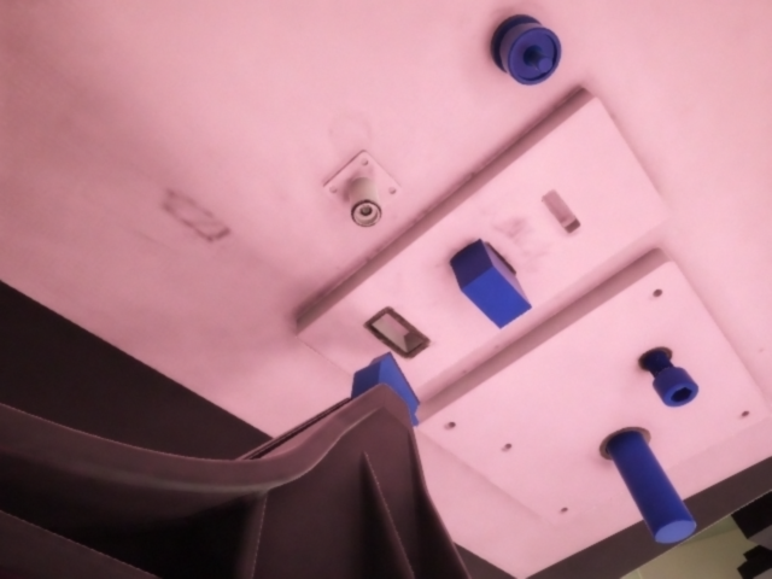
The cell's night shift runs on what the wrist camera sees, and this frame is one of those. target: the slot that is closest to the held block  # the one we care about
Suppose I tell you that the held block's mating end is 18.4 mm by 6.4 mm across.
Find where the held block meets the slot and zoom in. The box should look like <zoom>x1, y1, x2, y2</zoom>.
<zoom>310, 310, 450, 450</zoom>
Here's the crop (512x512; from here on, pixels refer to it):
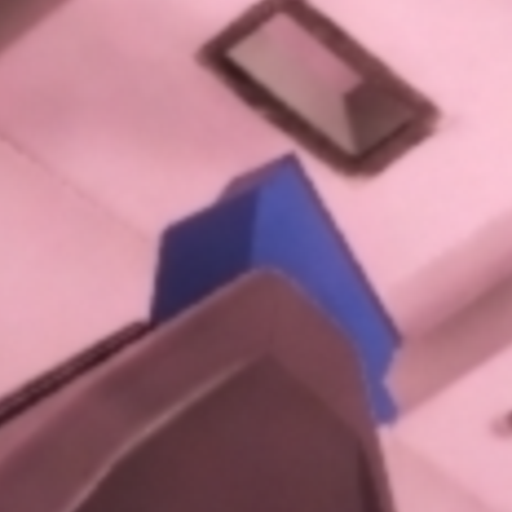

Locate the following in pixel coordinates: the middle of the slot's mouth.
(320, 89)

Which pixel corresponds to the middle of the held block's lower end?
(316, 259)

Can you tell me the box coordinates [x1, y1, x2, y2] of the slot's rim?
[221, 9, 416, 164]

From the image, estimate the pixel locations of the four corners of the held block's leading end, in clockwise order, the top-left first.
(229, 179), (293, 150), (403, 338), (338, 365)

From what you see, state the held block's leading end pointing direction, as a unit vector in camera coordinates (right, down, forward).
[0.27, -0.28, 0.92]

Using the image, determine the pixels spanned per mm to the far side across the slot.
8.2

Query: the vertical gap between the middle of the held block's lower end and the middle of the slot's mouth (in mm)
23.2

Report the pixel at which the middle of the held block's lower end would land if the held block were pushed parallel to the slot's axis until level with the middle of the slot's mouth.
(287, 80)

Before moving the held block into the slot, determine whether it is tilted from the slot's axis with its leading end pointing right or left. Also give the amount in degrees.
18 degrees right

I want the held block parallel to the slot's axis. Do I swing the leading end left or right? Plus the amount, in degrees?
18 degrees left

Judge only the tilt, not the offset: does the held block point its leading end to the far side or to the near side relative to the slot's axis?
far side

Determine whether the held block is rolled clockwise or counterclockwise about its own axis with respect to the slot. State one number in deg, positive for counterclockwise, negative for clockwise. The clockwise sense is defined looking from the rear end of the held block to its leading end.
-9

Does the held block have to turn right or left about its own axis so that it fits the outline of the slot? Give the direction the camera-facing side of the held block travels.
left

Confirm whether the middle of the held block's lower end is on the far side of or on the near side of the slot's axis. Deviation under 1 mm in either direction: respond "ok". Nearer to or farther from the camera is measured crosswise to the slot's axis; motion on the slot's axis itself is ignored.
near side
